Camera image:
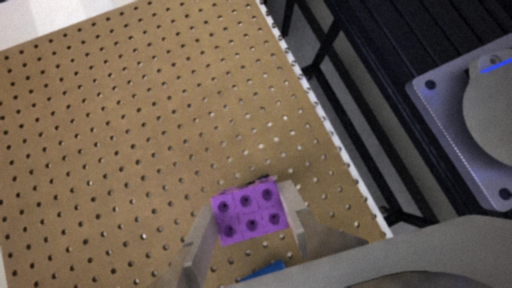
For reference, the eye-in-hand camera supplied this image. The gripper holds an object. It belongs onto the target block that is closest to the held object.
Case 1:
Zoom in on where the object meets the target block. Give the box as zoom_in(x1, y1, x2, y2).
zoom_in(200, 160, 310, 270)
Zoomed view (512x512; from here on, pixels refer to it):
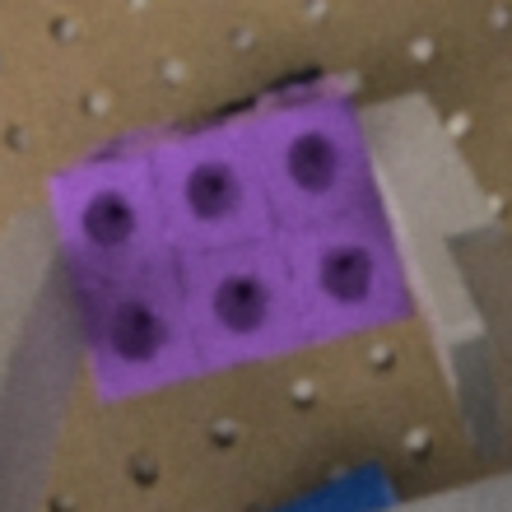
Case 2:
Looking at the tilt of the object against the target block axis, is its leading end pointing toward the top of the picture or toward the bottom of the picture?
up
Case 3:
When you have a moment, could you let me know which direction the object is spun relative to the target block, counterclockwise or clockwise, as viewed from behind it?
Clockwise
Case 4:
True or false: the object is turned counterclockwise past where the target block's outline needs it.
False
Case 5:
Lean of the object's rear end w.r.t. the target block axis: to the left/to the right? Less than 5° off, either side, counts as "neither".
neither
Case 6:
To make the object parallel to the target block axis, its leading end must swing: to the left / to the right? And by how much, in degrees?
1° left
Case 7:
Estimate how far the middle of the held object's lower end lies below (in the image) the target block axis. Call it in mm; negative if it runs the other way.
-0.3
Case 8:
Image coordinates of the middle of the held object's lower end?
(240,192)
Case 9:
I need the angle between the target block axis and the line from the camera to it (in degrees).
11
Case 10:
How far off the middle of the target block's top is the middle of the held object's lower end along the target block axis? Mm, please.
Can't tell exactly when looking along the axis: roughly 10 to 31 mm. A side view would help.
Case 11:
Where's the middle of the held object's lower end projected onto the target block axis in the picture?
(252,193)
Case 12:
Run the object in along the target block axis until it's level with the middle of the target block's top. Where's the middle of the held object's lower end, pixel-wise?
(243,182)
